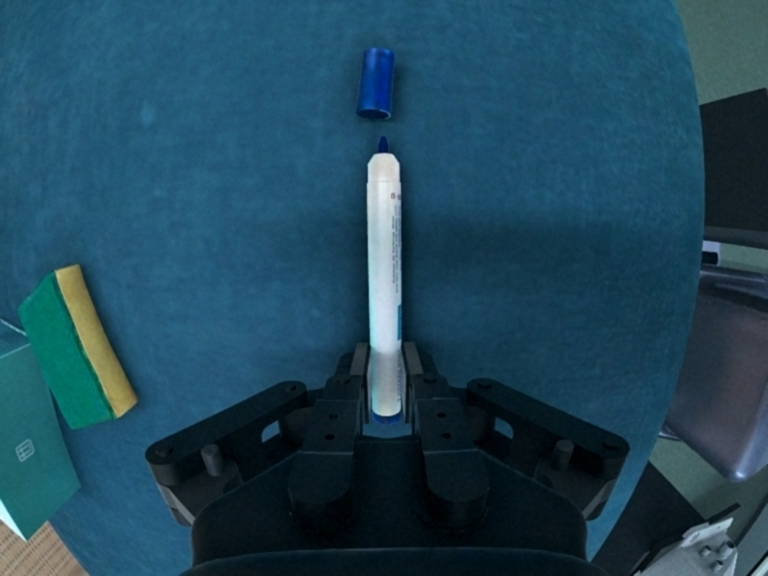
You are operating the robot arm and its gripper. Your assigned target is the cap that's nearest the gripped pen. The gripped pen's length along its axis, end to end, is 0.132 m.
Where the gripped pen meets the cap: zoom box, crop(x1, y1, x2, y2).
crop(300, 70, 440, 210)
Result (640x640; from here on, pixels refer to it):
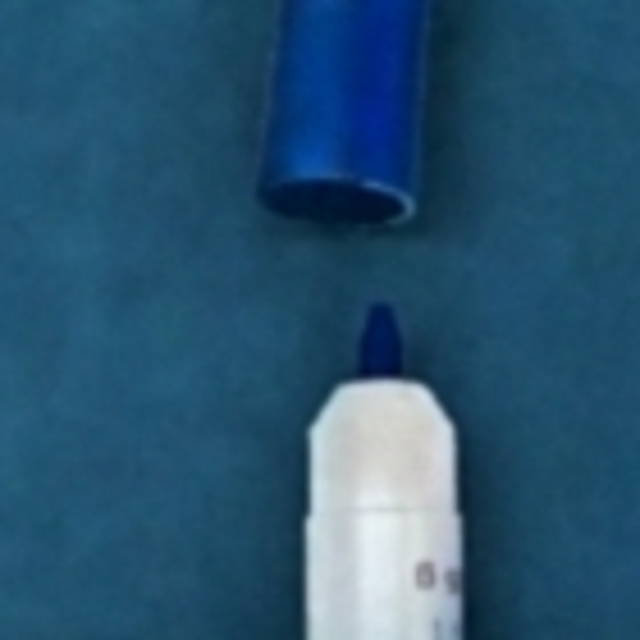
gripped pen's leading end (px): [380, 305]
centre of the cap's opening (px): [334, 204]
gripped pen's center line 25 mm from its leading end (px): [384, 569]
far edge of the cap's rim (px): [333, 225]
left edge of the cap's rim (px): [260, 199]
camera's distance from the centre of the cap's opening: 15.0 cm
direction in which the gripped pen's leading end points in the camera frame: [-0.01, -0.98, -0.21]
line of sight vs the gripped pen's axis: 77°
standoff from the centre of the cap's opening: 10 mm
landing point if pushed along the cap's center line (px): [389, 206]
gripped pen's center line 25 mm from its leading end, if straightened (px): [358, 567]
